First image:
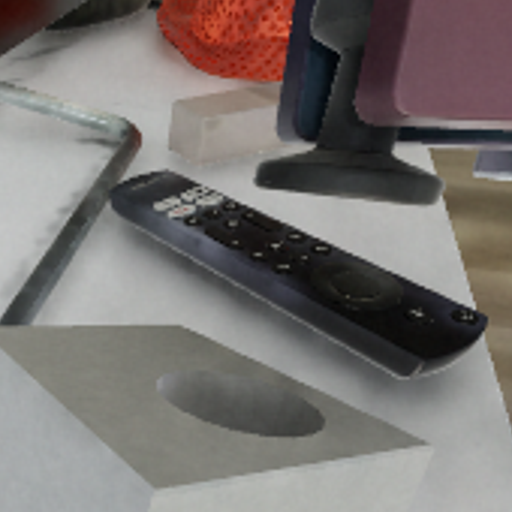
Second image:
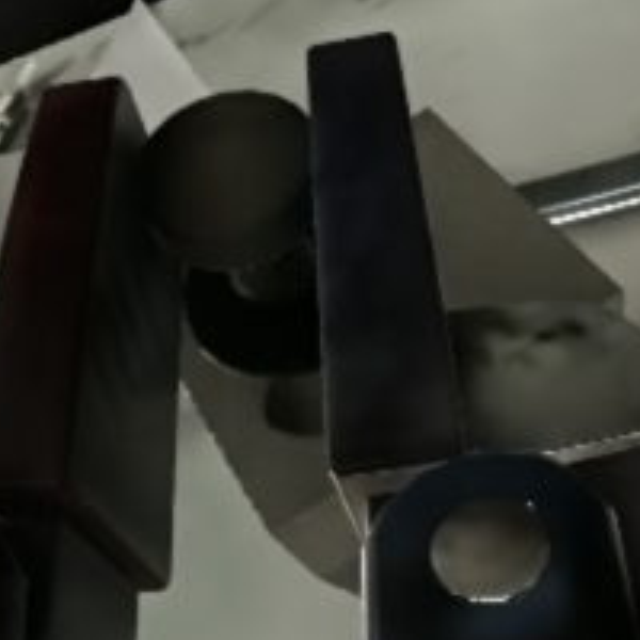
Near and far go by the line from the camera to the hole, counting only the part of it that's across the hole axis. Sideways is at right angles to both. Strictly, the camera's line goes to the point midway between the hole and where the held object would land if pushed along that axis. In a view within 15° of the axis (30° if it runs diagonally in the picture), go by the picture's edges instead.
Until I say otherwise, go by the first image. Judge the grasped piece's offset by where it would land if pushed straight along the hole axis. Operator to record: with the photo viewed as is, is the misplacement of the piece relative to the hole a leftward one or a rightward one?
Rightward
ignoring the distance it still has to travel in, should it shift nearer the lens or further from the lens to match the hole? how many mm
nearer the lens, 4.6 mm
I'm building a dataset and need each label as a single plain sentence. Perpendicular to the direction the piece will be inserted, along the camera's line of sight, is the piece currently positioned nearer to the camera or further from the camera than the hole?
It is positioned further from the camera.
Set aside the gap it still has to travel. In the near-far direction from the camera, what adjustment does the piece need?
Move it nearer the camera.
